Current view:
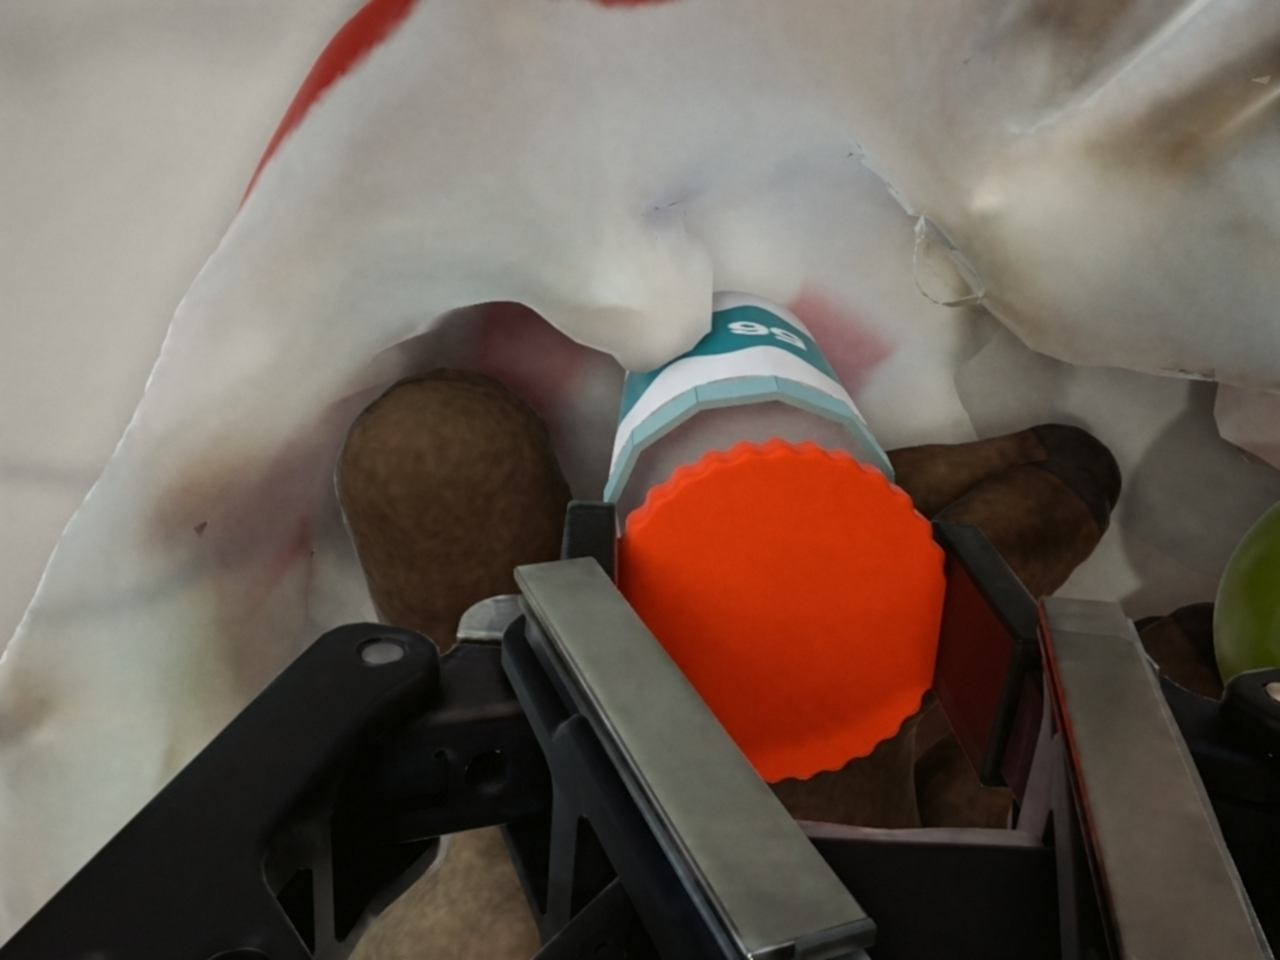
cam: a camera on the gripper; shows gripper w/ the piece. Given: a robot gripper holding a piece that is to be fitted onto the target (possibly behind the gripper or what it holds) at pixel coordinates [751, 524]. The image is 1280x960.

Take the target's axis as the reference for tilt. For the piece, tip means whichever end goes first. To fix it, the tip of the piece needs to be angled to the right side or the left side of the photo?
It needs to be angled to the right side.
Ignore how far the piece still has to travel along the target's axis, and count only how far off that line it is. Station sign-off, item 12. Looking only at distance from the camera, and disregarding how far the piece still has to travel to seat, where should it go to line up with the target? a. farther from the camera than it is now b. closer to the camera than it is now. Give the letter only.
b
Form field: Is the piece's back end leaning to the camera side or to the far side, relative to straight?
The back end leans 16° to the camera side.
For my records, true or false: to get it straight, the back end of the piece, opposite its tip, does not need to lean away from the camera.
False
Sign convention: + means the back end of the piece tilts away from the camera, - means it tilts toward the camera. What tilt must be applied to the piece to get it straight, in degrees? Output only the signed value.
+16
